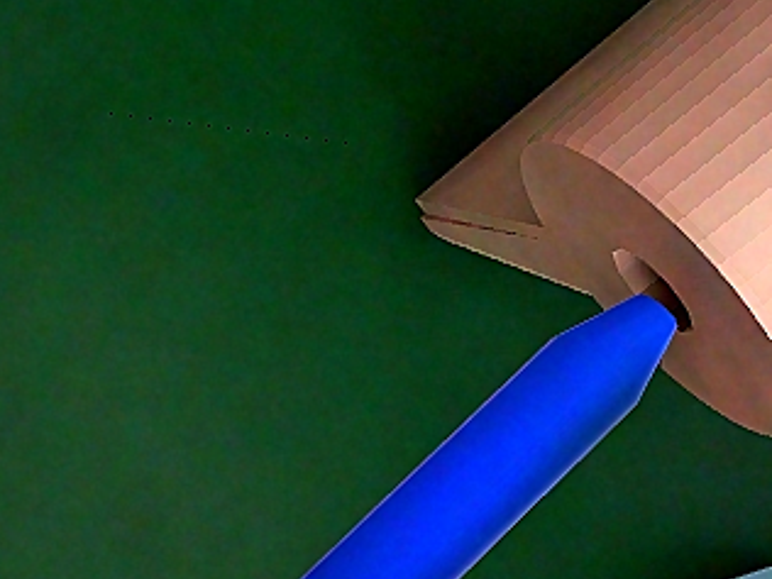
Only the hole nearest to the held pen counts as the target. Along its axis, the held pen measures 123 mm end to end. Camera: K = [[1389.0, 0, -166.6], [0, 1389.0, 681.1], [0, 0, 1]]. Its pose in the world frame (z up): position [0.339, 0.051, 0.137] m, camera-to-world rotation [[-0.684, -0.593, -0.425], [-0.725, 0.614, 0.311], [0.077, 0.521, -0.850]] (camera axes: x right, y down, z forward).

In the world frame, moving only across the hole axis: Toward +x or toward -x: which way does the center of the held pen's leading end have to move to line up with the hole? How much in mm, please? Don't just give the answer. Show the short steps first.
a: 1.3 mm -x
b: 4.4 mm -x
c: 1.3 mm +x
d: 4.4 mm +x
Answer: Move toward the bottom of the picture ≈ -1.2 mm, along [-0.82, 0.00, 0.58]
Move further from the camera ≈ 9.3 mm, along [-0.58, 0.00, -0.82]
x: -1.2 × -0.82 + 9.3 × -0.58 = -4.4 mm
Final answer: b
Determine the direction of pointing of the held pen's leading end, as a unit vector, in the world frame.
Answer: [0.10, -0.99, -0.08]
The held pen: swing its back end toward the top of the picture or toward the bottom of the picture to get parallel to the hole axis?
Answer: up
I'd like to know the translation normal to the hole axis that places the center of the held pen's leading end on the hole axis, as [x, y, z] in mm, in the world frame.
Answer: [-4.4, 0.0, -8.3]
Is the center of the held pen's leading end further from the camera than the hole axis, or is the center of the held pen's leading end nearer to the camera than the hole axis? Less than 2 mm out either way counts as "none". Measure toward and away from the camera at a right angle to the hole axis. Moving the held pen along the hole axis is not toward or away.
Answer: nearer
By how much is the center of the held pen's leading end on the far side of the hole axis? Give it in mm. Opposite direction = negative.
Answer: -9.3
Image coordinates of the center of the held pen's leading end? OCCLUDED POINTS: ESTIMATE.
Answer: (656,309)
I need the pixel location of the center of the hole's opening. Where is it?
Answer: (652,290)
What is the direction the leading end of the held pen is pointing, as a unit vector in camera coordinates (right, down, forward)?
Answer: [0.64, -0.71, -0.28]
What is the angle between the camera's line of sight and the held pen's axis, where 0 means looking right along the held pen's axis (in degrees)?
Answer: 76
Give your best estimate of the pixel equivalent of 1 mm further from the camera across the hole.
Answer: 4.2
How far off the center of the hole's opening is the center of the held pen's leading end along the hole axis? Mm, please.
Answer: 2.9 mm
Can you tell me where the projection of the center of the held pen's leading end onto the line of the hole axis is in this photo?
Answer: (614,319)
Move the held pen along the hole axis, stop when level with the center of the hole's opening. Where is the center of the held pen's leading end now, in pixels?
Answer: (698,277)
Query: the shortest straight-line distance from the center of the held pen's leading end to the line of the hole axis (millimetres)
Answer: 9.4
